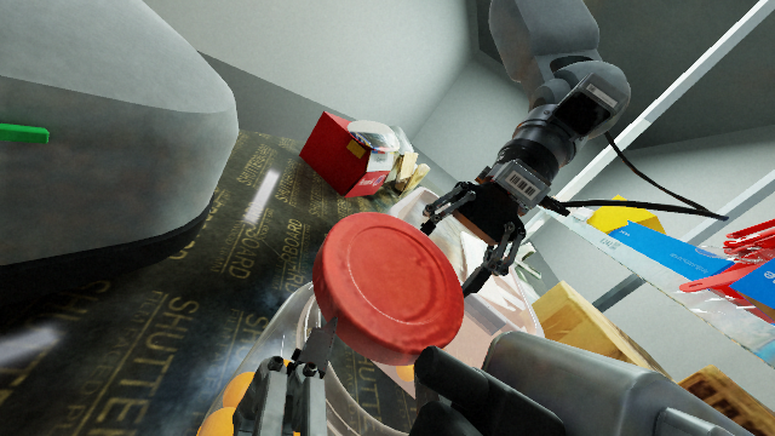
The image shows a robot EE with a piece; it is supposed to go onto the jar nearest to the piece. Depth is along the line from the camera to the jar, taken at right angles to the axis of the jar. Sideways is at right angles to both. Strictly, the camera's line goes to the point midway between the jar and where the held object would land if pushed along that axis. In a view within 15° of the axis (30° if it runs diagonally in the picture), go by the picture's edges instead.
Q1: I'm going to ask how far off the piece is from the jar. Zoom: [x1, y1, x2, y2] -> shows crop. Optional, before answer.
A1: [210, 96, 550, 436]
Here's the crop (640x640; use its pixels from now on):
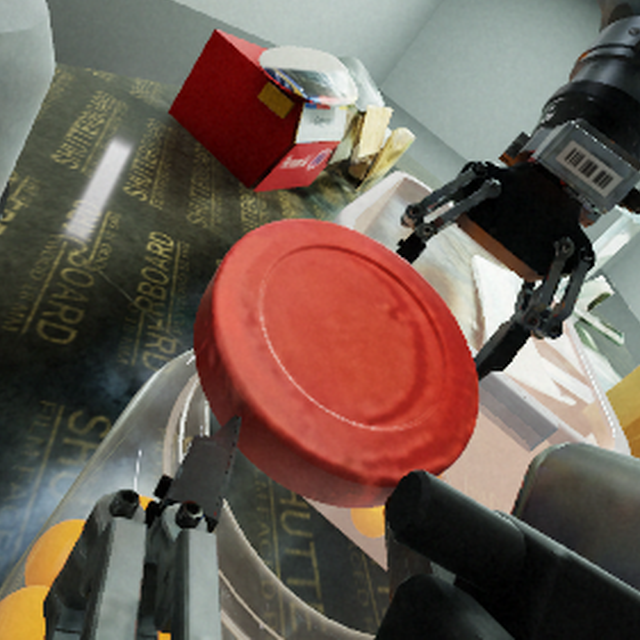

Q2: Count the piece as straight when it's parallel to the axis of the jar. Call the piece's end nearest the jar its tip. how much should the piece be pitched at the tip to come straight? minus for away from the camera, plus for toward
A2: +16°

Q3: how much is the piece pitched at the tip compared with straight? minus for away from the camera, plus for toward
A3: -16°

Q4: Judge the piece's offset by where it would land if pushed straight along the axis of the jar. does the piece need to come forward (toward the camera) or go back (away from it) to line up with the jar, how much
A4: forward, 11.0 mm

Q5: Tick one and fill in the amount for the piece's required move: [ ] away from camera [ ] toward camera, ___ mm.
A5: Toward camera, 11.0 mm
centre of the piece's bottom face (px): [334, 352]
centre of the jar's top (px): [343, 454]
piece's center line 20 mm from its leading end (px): [355, 328]
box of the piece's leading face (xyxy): [194, 245, 451, 508]
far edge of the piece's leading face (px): [398, 296]
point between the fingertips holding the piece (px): [313, 458]
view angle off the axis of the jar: 52°
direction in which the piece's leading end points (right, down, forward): [-0.46, 0.67, 0.58]
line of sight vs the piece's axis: 43°
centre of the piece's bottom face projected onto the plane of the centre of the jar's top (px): [303, 387]
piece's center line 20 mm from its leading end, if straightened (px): [360, 323]
